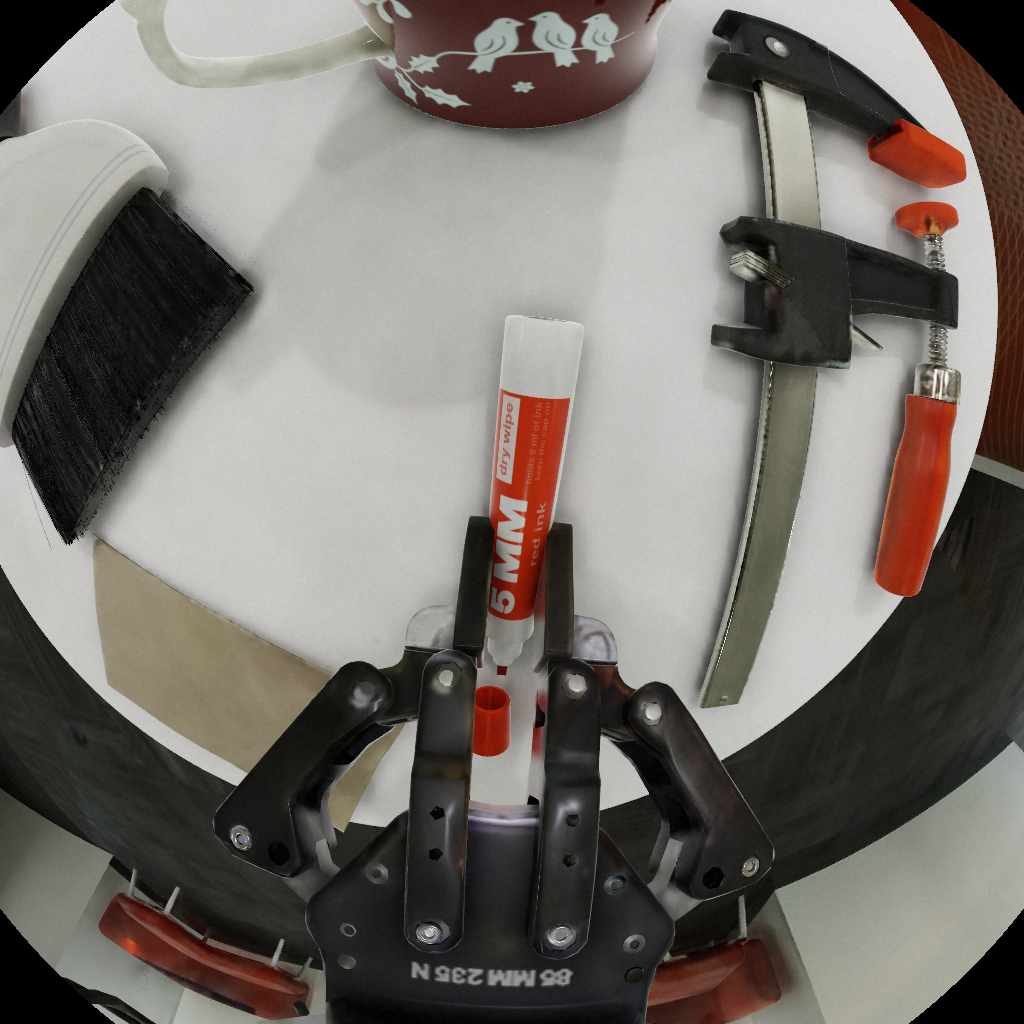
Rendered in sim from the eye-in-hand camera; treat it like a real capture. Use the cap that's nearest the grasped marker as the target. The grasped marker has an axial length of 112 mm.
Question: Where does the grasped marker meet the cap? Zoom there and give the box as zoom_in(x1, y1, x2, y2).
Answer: zoom_in(420, 560, 590, 730)
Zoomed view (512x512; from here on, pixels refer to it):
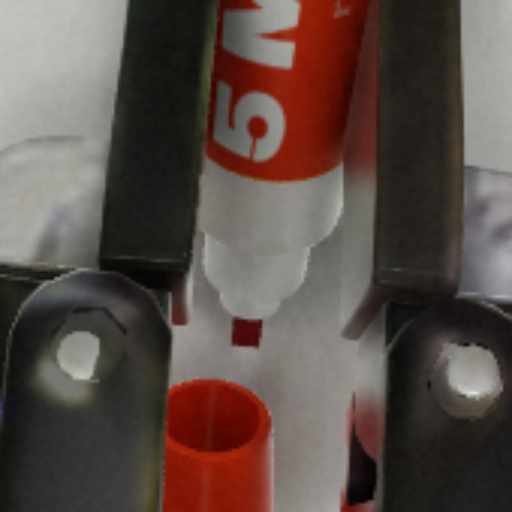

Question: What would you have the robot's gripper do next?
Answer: Swing the grasped marker's tail end 8° farther from the camera, pivoting on its leading end. Move the grasped marker 3 mm left. Then slide it straight in.

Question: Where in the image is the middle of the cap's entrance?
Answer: (210,417)

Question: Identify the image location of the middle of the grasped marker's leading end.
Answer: (245,337)

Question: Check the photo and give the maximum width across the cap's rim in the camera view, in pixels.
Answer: 100 px

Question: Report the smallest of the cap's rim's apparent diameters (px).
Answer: 67 px

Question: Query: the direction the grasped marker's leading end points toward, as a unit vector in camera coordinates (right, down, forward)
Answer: [-0.10, 0.88, 0.46]

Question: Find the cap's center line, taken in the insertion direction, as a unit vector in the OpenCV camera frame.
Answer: [-0.08, 0.94, 0.34]

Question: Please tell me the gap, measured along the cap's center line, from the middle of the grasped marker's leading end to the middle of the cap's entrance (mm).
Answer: 13 mm

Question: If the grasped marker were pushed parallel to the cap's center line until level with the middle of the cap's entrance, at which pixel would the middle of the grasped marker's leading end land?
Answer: (238,419)
